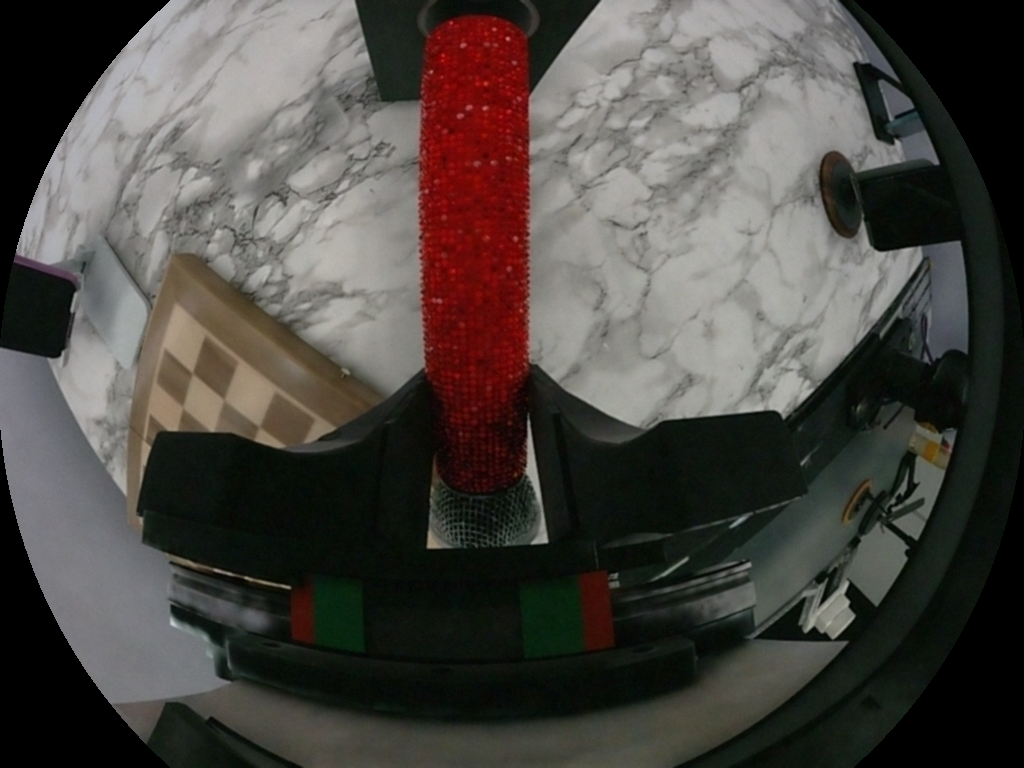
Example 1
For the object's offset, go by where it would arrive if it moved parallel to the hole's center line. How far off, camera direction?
2 mm too far from the camera.
